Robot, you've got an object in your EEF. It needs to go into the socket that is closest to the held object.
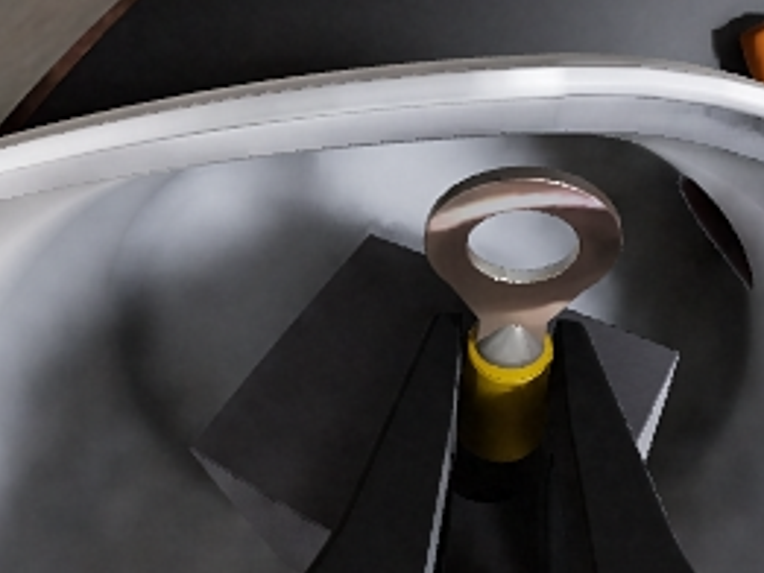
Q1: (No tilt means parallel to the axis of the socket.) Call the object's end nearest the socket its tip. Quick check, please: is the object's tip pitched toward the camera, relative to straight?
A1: No
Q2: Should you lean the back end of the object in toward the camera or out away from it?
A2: away
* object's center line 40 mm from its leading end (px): (526, 212)
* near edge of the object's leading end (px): (502, 463)
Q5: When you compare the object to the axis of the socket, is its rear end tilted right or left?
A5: right
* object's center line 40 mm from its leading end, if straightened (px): (490, 180)
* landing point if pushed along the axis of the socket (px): (501, 443)
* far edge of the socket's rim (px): (486, 405)
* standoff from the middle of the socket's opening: 6 mm
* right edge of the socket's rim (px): (544, 449)
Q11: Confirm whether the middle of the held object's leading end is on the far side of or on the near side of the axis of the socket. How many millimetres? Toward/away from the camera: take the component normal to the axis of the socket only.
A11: far side, 1 mm
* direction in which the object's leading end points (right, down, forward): [-0.08, 0.50, 0.86]
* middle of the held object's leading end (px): (500, 419)
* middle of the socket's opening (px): (489, 452)
